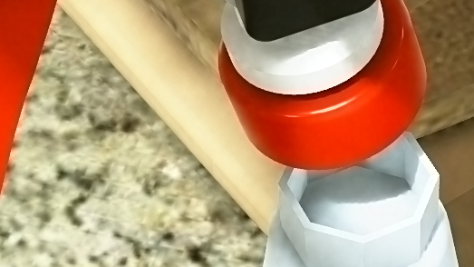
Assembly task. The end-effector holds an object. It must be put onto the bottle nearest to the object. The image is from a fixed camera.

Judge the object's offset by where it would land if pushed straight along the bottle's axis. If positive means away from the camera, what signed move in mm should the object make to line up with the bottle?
-9.0 mm
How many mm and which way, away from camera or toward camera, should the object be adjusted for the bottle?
9.0 mm toward the camera.
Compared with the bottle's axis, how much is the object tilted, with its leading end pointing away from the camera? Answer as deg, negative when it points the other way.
4
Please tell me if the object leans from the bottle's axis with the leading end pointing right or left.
right
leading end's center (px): [331, 89]
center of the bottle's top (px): [358, 179]
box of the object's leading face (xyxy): [238, 12, 426, 170]
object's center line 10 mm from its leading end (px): [317, 54]
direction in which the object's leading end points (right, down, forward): [0.29, 0.53, 0.80]
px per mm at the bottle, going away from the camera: 4.5
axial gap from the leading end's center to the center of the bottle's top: 13.3 mm
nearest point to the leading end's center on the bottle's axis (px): [357, 129]
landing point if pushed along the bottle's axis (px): [332, 139]
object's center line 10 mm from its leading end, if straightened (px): [329, 50]
